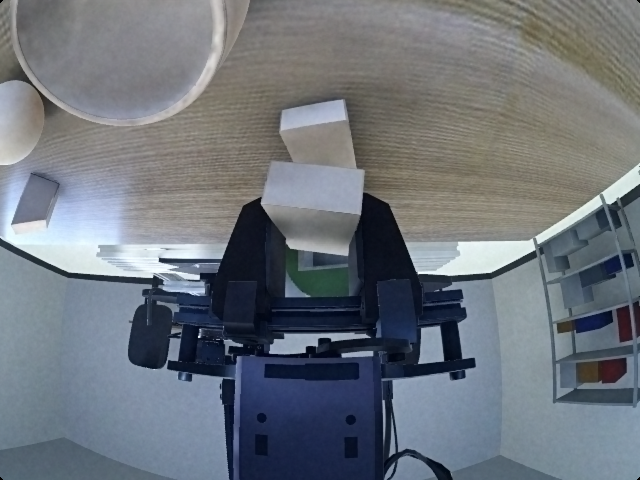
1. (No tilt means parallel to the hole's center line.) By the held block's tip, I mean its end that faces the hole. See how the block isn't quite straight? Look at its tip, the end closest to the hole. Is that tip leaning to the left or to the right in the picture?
Left

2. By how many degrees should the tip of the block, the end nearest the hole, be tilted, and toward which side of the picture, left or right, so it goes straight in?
11° to the right

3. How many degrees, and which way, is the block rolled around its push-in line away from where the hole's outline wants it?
10° clockwise.

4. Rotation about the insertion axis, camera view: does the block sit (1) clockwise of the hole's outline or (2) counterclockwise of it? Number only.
1

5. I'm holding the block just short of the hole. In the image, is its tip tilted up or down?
Up

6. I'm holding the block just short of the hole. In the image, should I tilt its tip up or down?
Down

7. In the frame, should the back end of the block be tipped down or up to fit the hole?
up

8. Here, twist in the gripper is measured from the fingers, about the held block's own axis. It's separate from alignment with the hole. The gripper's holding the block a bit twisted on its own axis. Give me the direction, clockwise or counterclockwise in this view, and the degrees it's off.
Clockwise, 9°

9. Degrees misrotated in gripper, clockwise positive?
+9°

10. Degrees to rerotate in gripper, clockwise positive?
-9°
